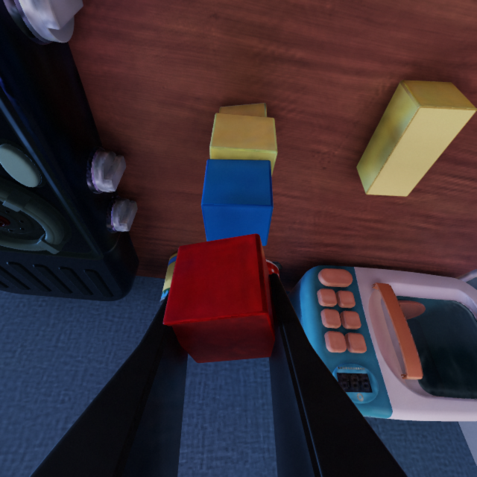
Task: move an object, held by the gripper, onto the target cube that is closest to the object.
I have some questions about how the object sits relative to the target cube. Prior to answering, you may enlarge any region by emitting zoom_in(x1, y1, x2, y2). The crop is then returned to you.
zoom_in(100, 150, 330, 380)
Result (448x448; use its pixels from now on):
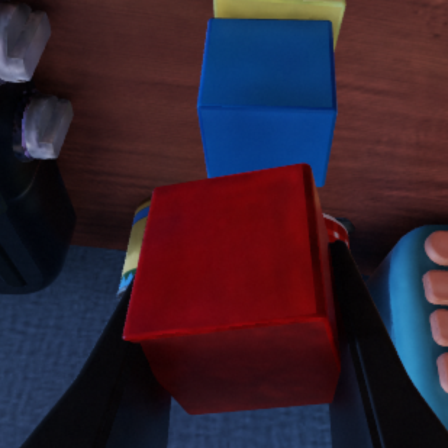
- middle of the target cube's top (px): [266, 151]
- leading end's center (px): [249, 225]
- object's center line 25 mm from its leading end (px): [245, 347]
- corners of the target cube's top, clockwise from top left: [194, 105], [339, 110], [325, 189], [207, 185]
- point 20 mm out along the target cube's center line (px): [262, 230]
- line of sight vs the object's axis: 51 degrees
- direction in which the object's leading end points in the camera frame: [0.00, -0.71, 0.71]
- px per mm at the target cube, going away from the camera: 2.7
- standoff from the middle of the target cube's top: 20.7 mm
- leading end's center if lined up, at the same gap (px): [262, 233]
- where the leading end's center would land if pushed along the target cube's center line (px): [254, 142]
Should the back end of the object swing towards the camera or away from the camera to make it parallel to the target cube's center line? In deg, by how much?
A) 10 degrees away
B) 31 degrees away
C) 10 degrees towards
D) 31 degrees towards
A
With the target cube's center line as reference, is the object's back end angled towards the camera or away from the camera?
towards
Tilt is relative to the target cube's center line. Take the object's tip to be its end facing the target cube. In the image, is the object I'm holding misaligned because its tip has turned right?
No
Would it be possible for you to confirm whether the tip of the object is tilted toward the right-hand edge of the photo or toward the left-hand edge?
It is tilted toward the left-hand edge.
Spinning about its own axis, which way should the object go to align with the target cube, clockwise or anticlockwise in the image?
It should go clockwise.
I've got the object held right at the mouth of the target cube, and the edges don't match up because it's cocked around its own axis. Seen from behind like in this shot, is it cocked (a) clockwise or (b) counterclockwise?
b
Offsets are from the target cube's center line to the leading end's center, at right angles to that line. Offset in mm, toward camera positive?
3.1 mm
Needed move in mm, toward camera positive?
-3.1 mm
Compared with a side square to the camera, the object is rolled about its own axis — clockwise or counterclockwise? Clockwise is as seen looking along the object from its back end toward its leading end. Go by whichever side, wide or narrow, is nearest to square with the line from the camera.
counterclockwise
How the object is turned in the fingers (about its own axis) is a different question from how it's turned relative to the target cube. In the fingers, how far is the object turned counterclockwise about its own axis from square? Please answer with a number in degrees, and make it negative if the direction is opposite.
+13
